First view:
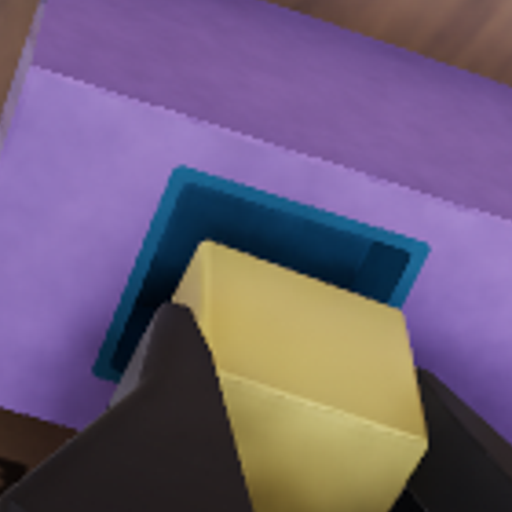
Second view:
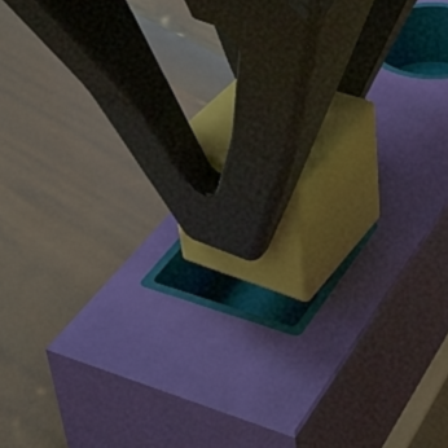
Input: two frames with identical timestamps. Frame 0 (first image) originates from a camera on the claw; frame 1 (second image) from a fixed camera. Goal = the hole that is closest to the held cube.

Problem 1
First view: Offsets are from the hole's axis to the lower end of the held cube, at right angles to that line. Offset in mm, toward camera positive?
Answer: -4.0 mm

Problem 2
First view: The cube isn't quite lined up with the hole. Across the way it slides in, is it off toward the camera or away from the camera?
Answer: away

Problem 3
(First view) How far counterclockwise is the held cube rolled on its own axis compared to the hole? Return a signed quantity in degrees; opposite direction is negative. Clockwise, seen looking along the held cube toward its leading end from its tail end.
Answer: -4

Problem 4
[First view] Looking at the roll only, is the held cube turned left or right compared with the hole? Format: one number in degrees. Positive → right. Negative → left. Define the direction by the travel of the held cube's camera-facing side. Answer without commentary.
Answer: 4

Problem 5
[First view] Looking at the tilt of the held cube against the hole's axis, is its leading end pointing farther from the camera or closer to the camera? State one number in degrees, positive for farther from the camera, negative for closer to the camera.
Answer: 1
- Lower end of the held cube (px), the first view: (259, 357)
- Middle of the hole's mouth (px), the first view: (257, 312)
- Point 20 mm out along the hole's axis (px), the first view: (261, 418)
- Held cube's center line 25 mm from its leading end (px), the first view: (268, 495)
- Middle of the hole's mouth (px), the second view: (262, 253)
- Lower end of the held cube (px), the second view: (283, 238)
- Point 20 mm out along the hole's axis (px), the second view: (253, 165)
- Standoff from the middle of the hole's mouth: 3.6 mm
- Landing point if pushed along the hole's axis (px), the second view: (284, 253)
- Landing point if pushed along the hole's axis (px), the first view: (259, 339)
